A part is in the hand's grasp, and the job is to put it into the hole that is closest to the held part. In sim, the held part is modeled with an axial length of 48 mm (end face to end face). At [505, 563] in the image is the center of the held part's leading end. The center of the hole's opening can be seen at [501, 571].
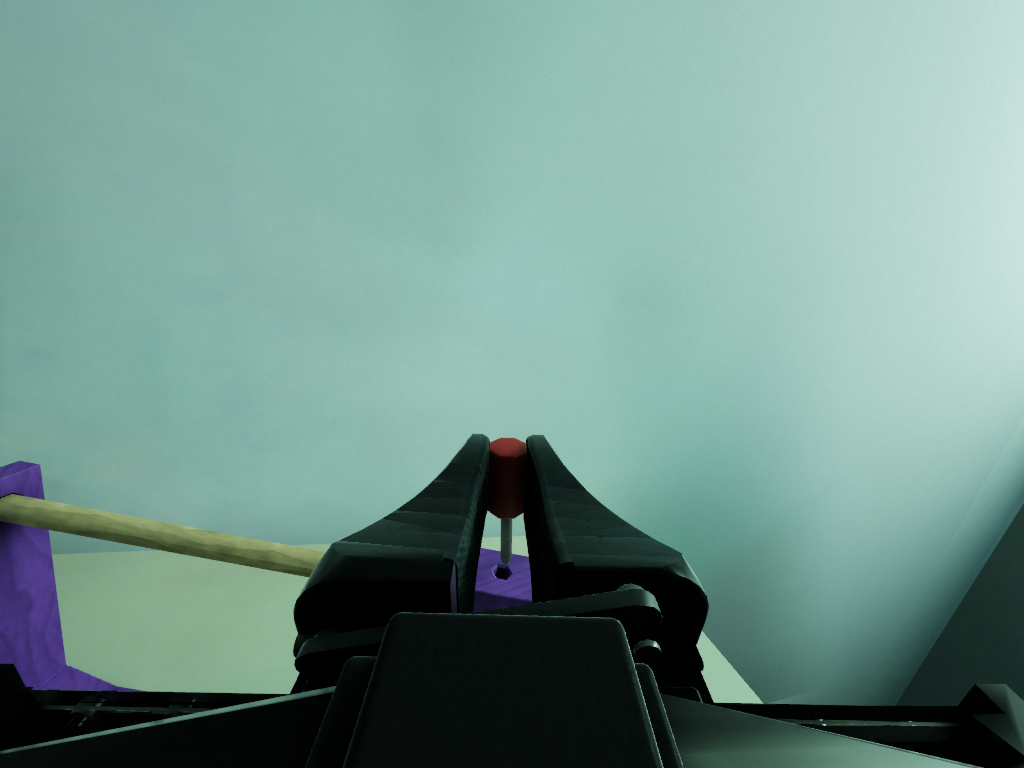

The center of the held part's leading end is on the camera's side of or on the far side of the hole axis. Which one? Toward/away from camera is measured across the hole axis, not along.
Camera's side

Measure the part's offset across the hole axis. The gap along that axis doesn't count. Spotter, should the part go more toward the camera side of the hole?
No

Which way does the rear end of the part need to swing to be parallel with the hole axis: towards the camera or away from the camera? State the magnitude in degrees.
Away, 5.7°

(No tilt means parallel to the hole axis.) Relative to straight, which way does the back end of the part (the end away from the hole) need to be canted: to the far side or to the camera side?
Far side

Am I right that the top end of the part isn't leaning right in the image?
Yes

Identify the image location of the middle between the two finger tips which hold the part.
[507, 458]

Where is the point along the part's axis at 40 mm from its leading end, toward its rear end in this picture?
[507, 467]

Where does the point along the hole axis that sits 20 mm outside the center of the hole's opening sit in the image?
[512, 526]

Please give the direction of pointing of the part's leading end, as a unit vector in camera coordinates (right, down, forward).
[-0.02, 0.95, 0.32]

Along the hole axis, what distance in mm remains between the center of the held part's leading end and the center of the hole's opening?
6.1 mm

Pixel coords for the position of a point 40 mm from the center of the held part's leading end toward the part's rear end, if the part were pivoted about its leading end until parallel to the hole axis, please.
[529, 465]

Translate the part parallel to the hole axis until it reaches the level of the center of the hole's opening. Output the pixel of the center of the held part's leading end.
[502, 576]
